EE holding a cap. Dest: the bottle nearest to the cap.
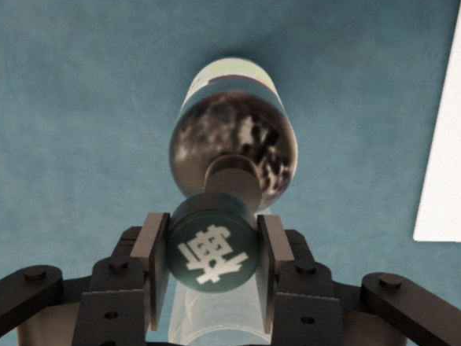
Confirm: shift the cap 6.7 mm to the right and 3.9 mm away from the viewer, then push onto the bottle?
Yes. It's already straight, so go ahead.
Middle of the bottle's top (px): (232, 195)
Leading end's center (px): (213, 232)
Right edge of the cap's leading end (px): (258, 233)
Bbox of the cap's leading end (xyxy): [168, 191, 257, 270]
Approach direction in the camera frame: [0.05, -0.42, 0.91]
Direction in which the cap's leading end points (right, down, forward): [0.03, -0.42, 0.91]
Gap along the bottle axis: 40.0 mm
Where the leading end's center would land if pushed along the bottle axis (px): (216, 186)
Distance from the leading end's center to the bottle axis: 7.8 mm
